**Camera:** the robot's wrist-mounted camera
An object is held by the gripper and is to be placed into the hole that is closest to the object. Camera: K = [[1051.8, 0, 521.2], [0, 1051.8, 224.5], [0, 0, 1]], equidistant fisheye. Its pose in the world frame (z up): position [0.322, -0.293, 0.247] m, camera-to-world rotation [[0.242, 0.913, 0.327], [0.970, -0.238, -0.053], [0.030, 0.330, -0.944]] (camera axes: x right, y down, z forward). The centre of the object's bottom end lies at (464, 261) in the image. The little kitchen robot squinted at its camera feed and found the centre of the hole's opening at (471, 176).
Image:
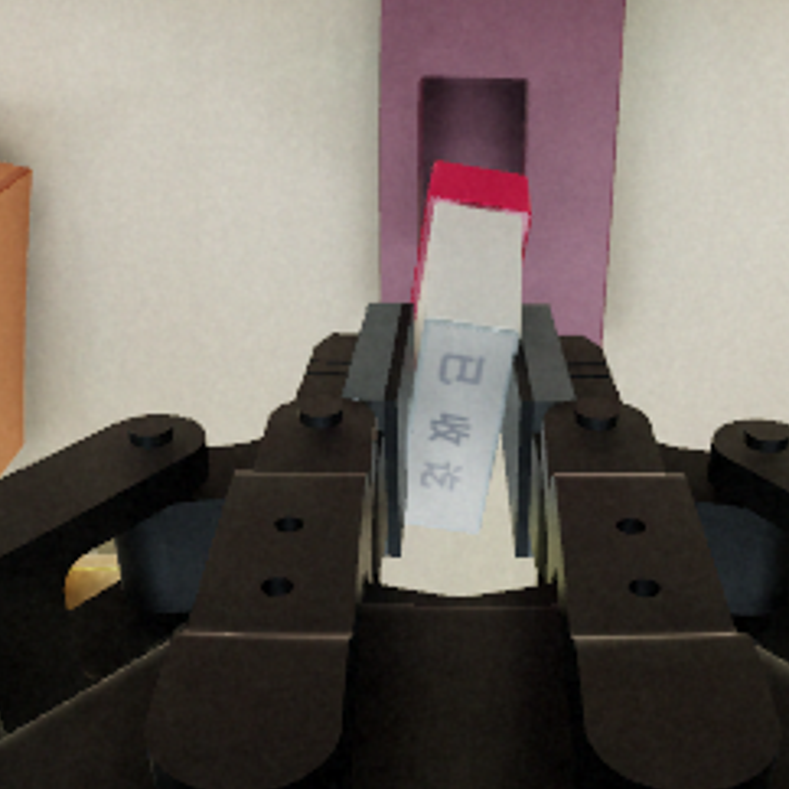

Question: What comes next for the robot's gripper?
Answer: Roll the object 8° anticlockwise, as seen from its tail end. Shift the object 7.2 mm toward the viewer. Then slide it straight in.

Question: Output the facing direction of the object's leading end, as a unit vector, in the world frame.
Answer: [0.01, 0.00, -1.00]

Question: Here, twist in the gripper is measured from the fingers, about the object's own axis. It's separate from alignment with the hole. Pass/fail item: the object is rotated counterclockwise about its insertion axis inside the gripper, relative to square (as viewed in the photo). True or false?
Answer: False

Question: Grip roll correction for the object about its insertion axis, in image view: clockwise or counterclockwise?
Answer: counterclockwise

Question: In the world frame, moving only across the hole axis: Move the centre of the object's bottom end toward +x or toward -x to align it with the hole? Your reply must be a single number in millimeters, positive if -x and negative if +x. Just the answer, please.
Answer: +6.7

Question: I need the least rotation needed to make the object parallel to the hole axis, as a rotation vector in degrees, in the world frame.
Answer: [0, 1, 0]

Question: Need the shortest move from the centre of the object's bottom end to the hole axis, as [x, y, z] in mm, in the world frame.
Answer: [-6.7, 2.6, 0.0]

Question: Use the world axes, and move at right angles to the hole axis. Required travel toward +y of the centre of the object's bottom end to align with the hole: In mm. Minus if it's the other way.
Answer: +2.6
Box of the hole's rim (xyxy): [416, 76, 529, 270]
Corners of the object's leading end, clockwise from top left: (434, 159), (528, 175), (492, 357), (404, 343)
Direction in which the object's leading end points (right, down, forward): [-0.03, -0.32, 0.95]
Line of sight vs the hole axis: 17°
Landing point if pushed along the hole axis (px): (467, 207)
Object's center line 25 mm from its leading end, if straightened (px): (461, 315)
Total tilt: 1°
